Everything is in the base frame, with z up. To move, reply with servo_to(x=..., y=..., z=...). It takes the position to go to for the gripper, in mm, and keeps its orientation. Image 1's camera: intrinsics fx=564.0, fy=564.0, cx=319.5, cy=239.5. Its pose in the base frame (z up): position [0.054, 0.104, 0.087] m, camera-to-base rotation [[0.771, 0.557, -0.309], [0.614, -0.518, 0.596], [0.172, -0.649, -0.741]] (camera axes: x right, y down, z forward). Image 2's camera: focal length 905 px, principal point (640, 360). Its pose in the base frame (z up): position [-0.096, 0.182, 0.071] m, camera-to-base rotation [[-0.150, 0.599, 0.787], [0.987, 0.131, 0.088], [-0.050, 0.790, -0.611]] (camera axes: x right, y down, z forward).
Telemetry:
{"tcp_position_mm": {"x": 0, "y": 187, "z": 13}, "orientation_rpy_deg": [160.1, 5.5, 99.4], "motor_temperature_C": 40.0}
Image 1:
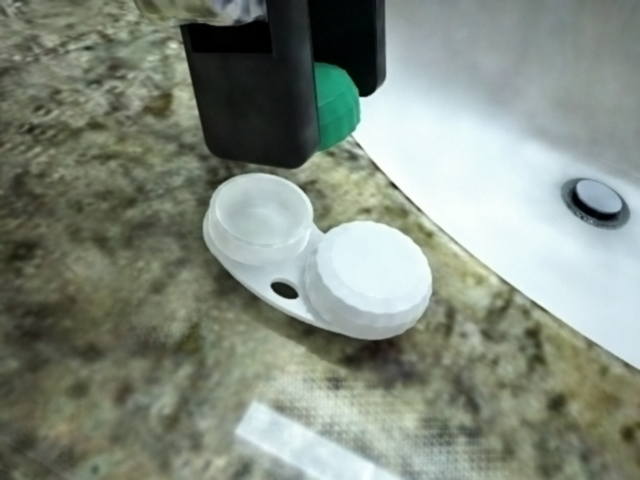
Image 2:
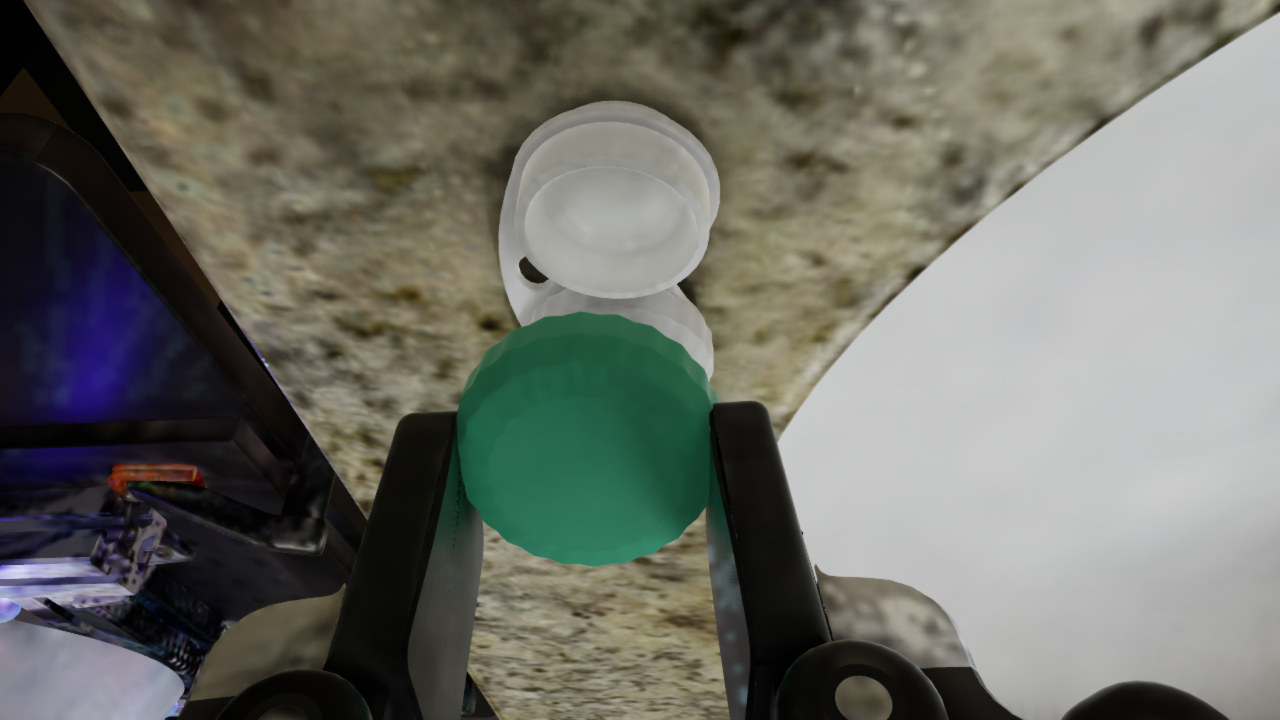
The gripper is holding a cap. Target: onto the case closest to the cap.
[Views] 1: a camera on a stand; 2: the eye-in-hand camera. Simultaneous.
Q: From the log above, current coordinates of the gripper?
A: {"x": 0, "y": 187, "z": 13}
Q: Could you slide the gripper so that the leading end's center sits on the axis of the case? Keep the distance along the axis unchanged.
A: servo_to(x=-4, y=187, z=13)
